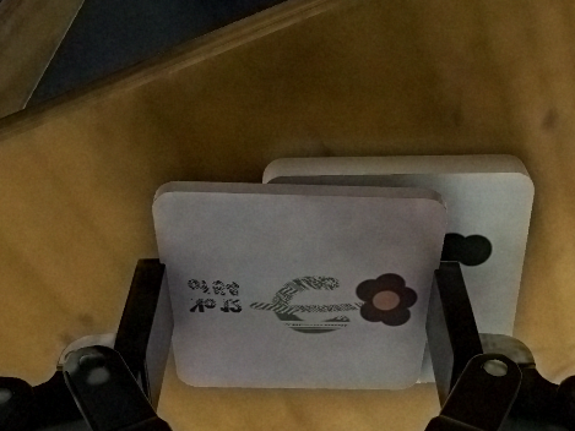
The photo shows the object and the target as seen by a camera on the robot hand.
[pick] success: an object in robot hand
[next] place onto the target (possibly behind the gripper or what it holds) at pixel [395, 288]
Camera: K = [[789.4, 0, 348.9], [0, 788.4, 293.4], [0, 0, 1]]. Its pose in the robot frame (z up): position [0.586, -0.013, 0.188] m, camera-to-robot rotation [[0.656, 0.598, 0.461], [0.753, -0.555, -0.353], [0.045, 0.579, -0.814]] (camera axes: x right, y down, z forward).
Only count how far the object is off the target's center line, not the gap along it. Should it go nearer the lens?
No
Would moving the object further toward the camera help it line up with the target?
No
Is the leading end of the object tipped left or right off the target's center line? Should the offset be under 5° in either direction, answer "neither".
neither
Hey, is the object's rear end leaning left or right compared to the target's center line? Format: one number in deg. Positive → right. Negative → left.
-2
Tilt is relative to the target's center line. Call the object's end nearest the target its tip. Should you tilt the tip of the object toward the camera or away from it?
away
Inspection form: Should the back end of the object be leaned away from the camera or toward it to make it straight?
The back end should be leaned 9° toward the camera.
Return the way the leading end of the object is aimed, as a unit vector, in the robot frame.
[-0.10, 0.11, -0.99]
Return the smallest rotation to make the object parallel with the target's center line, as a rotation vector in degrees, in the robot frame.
[-7, -6, 0]
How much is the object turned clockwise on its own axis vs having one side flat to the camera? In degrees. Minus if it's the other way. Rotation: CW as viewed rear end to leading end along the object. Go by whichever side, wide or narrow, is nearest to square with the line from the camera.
0
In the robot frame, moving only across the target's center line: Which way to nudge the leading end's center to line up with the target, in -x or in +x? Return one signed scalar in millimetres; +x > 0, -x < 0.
20.7
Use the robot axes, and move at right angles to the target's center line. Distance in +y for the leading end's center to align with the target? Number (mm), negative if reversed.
16.3
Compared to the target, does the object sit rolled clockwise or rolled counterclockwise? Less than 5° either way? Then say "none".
none
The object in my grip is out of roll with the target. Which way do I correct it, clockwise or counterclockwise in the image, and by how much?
Counterclockwise, by 2°.
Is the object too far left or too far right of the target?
left
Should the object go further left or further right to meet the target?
right
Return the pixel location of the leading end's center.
[300, 292]
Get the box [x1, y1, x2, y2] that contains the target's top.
[260, 172, 542, 386]
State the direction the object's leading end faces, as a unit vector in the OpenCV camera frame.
[-0.03, -0.70, 0.72]
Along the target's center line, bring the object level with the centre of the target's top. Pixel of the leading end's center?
[300, 276]
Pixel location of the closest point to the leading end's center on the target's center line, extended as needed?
[397, 304]
